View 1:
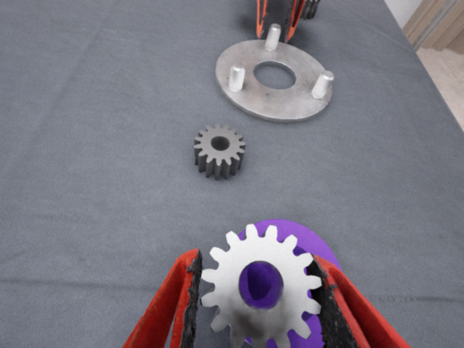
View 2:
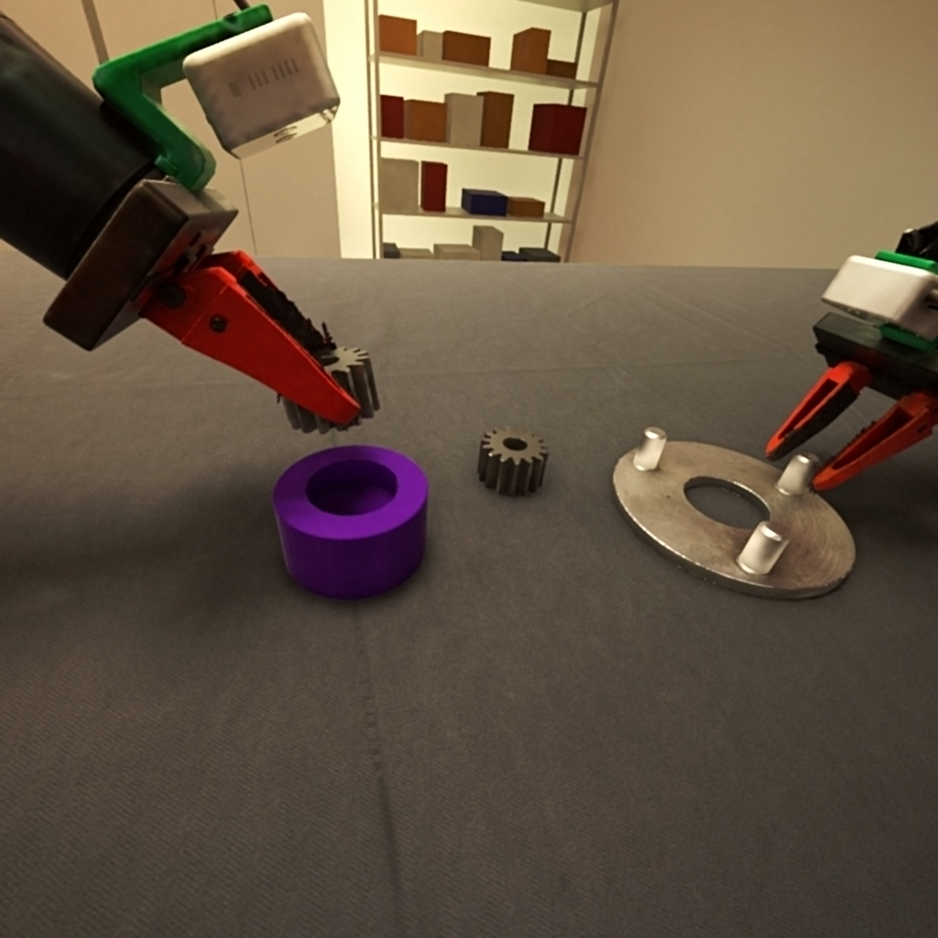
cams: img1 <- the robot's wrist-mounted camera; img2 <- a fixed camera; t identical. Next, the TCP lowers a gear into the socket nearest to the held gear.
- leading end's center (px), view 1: (254, 281)
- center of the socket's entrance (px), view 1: (285, 279)
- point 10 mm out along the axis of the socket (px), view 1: (291, 277)
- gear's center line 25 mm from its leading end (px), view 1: (260, 284)
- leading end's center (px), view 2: (335, 413)
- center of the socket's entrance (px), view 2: (352, 485)
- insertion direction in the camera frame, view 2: [-0.08, 0.81, 0.58]
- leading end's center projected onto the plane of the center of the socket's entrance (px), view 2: (339, 459)
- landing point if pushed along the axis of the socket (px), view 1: (244, 286)

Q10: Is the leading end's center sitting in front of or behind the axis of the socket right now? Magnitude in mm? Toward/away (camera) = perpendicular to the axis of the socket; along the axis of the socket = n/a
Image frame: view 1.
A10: in front, 23 mm

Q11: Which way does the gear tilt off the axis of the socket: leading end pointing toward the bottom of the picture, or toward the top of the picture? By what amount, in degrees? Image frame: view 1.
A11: up, 5°

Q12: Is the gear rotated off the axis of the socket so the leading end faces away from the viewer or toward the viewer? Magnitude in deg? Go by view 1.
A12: away, 9°

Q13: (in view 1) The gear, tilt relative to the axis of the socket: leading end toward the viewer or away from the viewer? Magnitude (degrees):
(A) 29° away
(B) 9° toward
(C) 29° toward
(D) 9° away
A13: D

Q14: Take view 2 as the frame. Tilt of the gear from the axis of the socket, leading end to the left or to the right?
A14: right

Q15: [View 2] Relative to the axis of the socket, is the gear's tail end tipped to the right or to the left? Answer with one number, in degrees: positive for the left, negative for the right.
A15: 9
